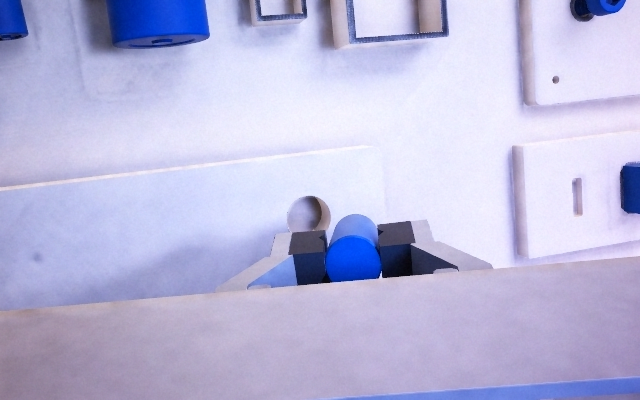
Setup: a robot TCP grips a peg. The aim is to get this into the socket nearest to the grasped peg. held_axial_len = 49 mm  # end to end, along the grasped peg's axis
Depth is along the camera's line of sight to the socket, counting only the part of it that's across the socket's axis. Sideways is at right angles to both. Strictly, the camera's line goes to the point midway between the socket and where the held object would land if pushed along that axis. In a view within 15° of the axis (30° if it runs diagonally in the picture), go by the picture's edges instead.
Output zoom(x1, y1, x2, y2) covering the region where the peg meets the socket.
zoom(240, 70, 520, 350)
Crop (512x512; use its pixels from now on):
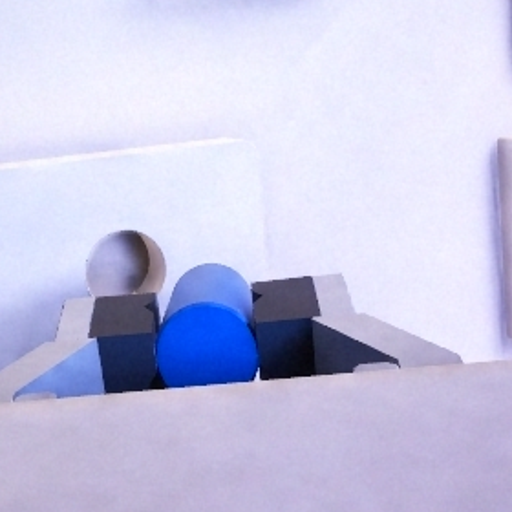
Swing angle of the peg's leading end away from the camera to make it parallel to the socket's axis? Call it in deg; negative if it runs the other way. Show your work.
Leading end at (211, 303)
30 mm back along its center line: (209, 332)
If it were straight, that would be at (267, 335)
The difference has a component of 48.3 px nearer to the camera
At about 5.68 px/mm, that's 48.3 / 5.68 = 8.5 mm
Its rear end leans asin(8.5 / 30) = 16° that way, so its leading end points further from the camera
Final answer: -16
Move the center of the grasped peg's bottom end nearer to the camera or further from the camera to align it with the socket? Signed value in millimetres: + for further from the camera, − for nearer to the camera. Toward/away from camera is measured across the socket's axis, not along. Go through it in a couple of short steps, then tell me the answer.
Leading end at (211, 303), socket at (125, 271)
Gap along the axis ≈ 24.6 mm
Pushed straight in, it lands at (176, 283)
Its miss has a component of 49.1 px further from the camera
Scale that way ≈ 4.56 px/mm
Offset = 49.1 / 4.56 = 10.8 mm
Final answer: -10.8
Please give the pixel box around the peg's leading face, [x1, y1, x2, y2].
[170, 262, 253, 344]
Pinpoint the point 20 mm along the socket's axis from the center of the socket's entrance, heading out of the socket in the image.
(150, 287)
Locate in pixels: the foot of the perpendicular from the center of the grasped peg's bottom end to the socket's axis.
(156, 291)
